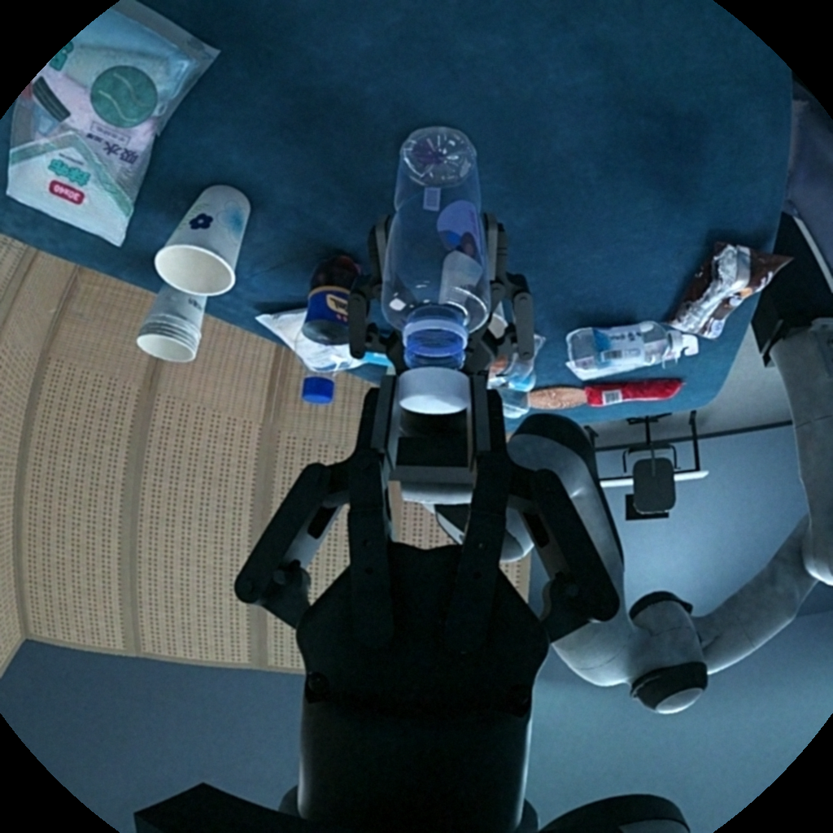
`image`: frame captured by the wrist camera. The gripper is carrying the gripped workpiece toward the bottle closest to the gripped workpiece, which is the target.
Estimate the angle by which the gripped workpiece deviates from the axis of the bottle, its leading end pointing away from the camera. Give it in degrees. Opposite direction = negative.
-1
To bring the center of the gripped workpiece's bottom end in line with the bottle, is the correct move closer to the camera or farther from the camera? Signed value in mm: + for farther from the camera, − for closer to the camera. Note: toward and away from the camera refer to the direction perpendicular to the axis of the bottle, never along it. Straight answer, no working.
6.1
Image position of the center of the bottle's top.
(434, 363)
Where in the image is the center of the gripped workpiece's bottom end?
(434, 380)
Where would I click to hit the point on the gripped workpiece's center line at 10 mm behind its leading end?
(433, 401)
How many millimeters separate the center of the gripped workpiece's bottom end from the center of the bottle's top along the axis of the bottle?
10.6 mm
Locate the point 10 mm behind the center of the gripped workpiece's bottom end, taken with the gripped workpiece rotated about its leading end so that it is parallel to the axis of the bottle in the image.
(433, 401)
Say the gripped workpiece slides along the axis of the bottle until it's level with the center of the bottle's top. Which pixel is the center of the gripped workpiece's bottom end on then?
(434, 358)
